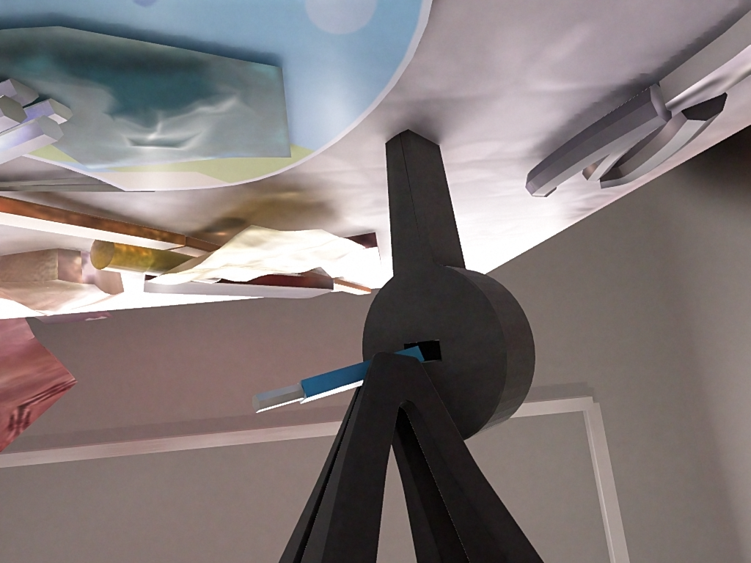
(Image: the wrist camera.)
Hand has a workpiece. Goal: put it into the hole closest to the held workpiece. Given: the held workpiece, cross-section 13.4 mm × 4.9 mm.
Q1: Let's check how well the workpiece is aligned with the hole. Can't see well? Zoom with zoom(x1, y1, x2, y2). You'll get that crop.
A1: zoom(240, 220, 510, 490)
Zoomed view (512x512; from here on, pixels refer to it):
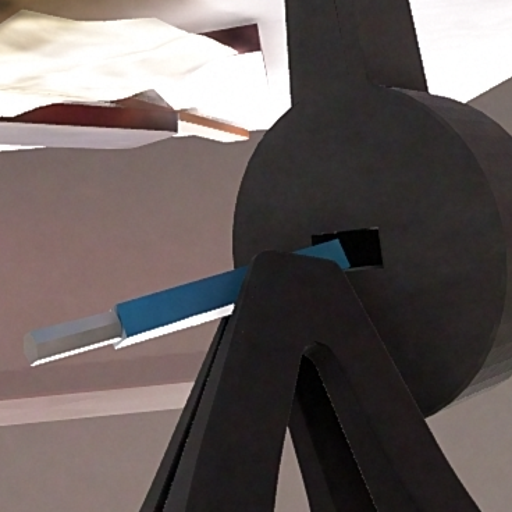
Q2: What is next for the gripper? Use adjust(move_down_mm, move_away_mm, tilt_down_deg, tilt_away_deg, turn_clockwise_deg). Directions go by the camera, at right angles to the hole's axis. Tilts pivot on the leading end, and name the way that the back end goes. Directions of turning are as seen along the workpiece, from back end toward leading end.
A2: adjust(-1.9, 3.5, -7, -10, 17)
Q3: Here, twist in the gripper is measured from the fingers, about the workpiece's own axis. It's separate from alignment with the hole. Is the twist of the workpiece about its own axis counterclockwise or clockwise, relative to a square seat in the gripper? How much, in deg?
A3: Clockwise, 1°
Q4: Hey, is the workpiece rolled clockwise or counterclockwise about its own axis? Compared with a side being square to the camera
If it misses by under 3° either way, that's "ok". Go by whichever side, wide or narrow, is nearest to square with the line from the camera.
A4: Counterclockwise
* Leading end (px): (327, 264)
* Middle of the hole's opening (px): (345, 250)
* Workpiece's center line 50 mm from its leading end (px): (44, 347)
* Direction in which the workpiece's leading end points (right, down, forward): [0.80, -0.10, 0.60]
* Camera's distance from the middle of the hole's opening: 13.8 cm
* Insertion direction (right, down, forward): [0.70, 0.06, 0.71]
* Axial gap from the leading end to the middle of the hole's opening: 0.0099 m
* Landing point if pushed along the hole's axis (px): (362, 259)
